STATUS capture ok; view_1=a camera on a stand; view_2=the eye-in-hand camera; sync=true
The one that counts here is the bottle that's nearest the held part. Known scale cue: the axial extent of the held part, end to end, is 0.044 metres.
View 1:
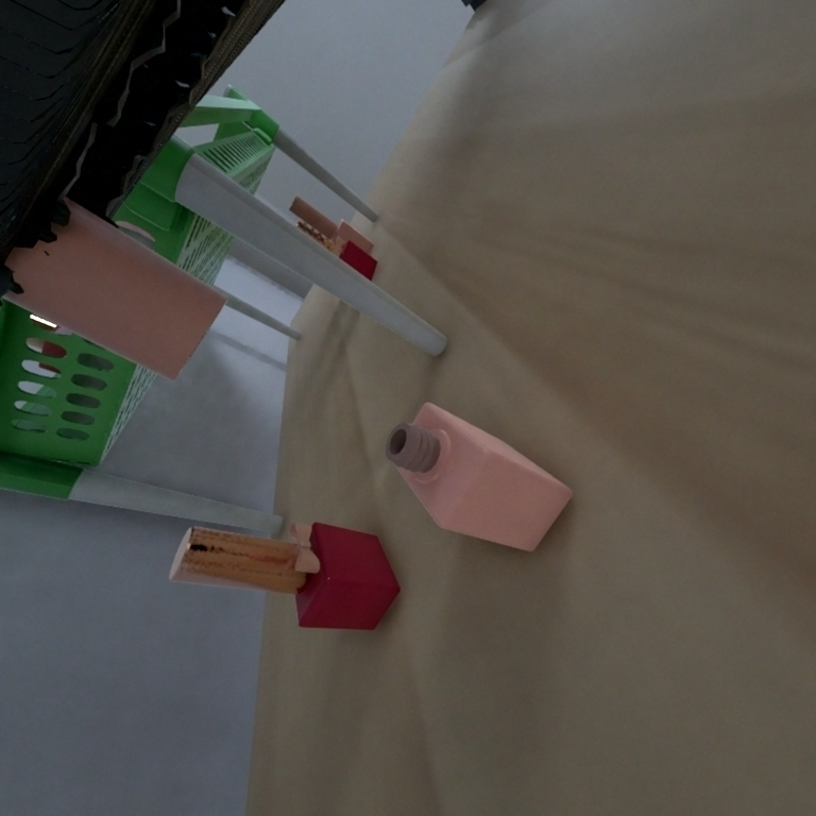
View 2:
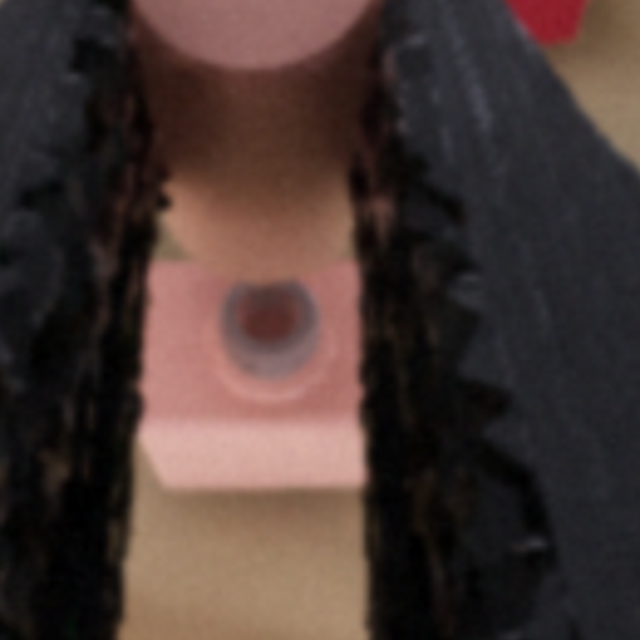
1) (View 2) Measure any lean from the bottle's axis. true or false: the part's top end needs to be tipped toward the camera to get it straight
false
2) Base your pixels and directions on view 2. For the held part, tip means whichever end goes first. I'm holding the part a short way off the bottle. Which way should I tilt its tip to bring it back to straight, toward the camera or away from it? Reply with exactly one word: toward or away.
toward
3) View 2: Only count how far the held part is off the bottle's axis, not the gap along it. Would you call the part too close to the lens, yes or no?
Yes
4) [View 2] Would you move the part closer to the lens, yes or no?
No
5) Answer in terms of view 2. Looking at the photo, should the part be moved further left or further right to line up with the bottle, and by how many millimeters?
Further left, 0.7 mm
